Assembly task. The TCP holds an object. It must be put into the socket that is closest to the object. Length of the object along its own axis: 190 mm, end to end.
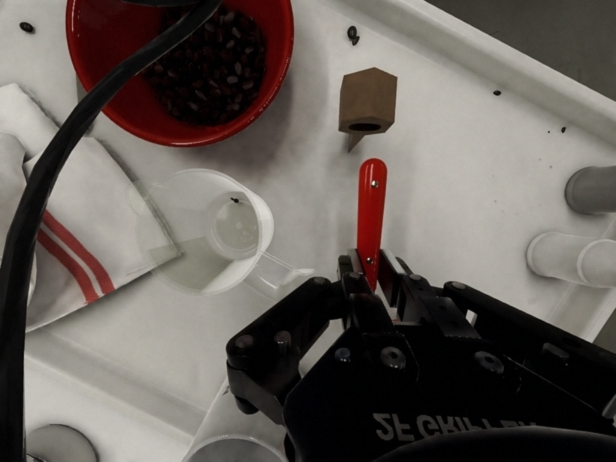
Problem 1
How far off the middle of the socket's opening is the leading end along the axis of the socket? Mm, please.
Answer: 21 mm

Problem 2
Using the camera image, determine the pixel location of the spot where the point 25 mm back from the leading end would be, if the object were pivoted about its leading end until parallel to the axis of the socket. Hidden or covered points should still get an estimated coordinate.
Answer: [371, 197]

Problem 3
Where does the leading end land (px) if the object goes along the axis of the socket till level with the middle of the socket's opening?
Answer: [376, 124]

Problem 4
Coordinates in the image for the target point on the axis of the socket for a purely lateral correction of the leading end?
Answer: [362, 160]

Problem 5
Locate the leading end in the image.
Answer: [373, 158]

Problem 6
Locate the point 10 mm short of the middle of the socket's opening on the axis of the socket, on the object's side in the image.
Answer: [363, 143]

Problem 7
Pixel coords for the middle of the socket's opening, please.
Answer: [364, 127]

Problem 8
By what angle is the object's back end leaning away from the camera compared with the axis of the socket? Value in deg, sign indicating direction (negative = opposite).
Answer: +4

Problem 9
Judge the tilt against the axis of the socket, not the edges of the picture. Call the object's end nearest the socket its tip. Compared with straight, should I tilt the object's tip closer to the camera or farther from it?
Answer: Farther from the camera.

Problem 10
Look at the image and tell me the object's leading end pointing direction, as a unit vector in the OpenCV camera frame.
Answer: [0.03, -0.99, -0.14]

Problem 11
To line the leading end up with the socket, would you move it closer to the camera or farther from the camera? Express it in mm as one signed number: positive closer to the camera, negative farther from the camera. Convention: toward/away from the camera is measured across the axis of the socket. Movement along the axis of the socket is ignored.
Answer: -5

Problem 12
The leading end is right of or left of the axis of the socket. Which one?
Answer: Right
